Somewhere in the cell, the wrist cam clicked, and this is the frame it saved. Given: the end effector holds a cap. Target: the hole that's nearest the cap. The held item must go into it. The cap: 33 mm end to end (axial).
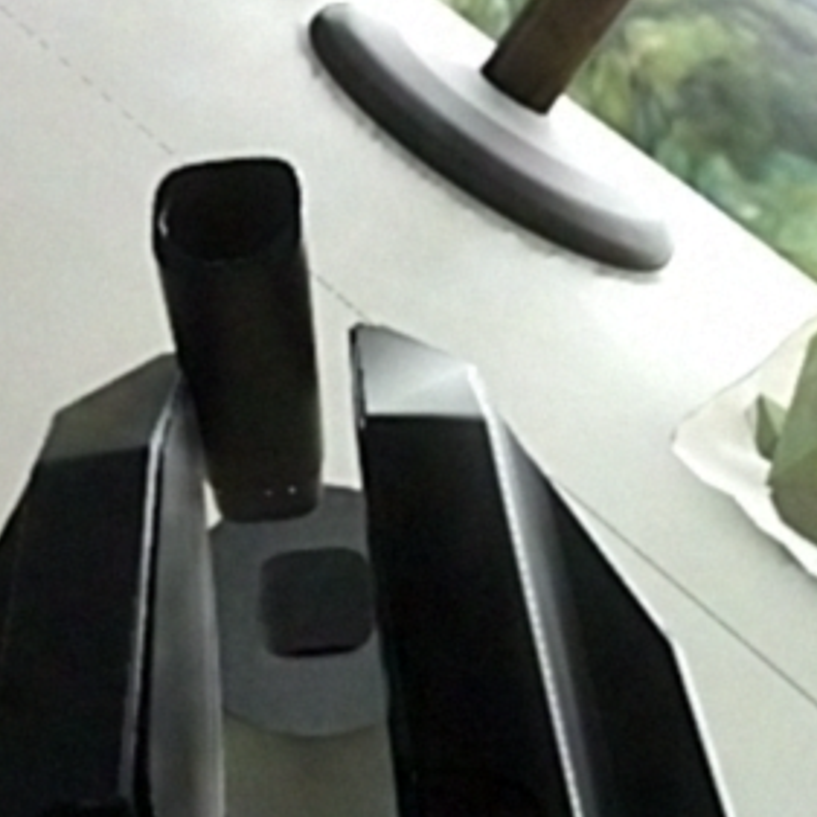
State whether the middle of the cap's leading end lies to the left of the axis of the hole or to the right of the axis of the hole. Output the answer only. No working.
left

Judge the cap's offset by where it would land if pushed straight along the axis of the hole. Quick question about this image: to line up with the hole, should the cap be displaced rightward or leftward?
It should be displaced rightward.

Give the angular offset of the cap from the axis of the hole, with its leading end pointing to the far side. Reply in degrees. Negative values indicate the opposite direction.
1.0

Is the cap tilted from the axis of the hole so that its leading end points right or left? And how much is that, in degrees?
0.7° right

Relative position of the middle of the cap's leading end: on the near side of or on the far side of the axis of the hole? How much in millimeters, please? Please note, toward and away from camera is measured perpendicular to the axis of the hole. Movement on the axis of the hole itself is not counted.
2.7 mm to the far side

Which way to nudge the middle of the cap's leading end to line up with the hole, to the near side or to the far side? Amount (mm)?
2.7 mm to the near side

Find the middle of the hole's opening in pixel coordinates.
(314, 601)

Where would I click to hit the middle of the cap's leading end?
(268, 477)

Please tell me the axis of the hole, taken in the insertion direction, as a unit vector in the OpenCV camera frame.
[0.08, 0.66, 0.74]

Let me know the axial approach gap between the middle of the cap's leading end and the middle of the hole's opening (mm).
17.2

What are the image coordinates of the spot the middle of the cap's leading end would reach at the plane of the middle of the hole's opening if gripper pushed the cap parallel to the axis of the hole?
(281, 579)

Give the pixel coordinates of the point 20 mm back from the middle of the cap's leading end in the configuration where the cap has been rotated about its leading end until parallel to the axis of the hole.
(249, 327)
